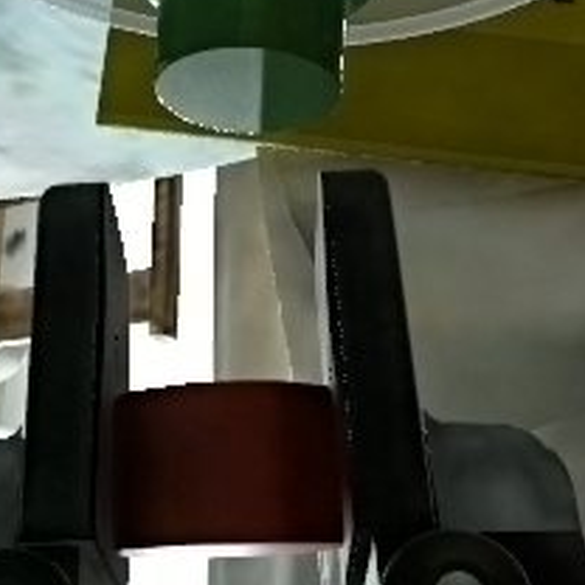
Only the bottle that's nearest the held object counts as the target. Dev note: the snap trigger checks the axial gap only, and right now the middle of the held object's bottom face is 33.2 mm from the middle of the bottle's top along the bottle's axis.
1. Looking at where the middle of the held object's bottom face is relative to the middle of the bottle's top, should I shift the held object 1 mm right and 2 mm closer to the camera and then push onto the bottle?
No. Swing the held object's rear end 7 degrees left and 5 degrees closer to the camera, pivoting on its leading end. Then make that move, and push it straight on.

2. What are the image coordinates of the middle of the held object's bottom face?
[222, 400]

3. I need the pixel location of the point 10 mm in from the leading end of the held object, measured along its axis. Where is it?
[227, 504]

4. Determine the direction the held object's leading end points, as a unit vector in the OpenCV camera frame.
[-0.03, -0.95, 0.32]

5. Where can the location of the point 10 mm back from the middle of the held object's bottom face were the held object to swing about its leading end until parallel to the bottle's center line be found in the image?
[216, 502]

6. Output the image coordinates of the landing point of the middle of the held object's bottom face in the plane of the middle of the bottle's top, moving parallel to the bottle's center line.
[241, 101]

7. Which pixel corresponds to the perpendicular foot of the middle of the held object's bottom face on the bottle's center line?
[228, 396]
